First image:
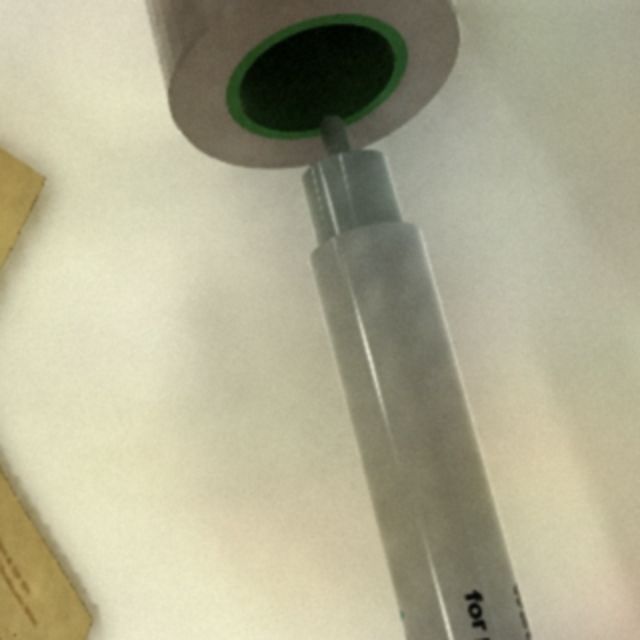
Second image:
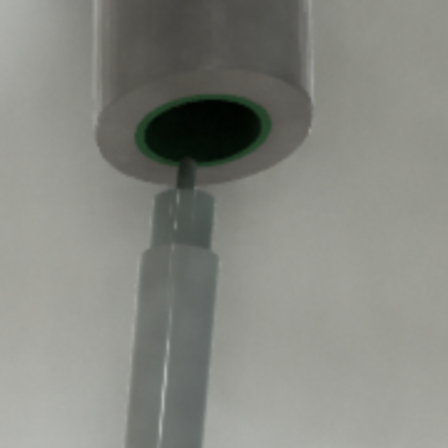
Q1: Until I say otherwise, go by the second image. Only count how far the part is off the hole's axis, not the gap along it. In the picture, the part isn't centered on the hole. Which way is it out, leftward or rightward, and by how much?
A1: Leftward, 2.1 mm
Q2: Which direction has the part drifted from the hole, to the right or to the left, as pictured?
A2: It has drifted to the left.
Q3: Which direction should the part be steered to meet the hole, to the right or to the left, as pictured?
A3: It should be steered to the right.
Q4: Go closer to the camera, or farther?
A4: Closer.
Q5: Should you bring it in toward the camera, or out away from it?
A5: In toward the camera
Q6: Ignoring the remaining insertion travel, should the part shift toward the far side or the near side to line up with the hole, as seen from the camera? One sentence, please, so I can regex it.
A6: It should shift toward the near side.
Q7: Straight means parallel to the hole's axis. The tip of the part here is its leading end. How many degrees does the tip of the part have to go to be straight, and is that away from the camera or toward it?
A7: 4°, away from the camera
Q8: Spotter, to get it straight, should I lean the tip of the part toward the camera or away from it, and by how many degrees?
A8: Away from the camera, 4°
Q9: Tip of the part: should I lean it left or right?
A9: Left.
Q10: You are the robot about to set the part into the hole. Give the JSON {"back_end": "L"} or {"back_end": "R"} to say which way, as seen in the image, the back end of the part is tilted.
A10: {"back_end": "L"}
